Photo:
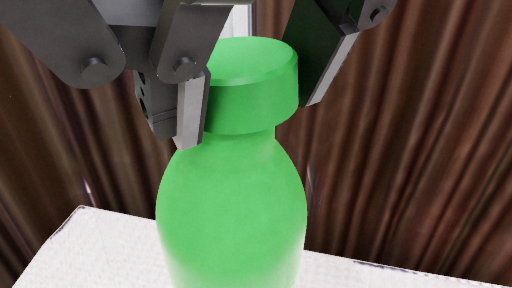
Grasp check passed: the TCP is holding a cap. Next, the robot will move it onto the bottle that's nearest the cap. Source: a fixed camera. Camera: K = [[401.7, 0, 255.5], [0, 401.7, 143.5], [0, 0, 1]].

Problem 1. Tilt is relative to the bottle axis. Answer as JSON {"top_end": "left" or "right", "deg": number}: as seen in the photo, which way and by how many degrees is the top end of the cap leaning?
{"top_end": "left", "deg": 4}
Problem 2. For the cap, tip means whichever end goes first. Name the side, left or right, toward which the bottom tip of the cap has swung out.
right
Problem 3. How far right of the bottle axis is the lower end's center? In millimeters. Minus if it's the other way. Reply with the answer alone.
4.5
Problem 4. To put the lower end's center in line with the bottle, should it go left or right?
Left
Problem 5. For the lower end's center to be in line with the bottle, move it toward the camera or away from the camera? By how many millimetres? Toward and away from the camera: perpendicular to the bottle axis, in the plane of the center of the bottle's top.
Away, 0.8 mm
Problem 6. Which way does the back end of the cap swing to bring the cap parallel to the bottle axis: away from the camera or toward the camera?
Toward
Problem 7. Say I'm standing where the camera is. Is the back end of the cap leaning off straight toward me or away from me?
Away
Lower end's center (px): [239, 103]
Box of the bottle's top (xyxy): [180, 87, 274, 144]
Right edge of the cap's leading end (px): [297, 98]
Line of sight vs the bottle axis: 53 degrees
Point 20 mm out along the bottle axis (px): [224, 62]
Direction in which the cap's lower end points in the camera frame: [0.07, 0.84, 0.54]
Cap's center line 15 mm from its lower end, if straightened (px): [239, 65]
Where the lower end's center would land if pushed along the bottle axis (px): [240, 114]
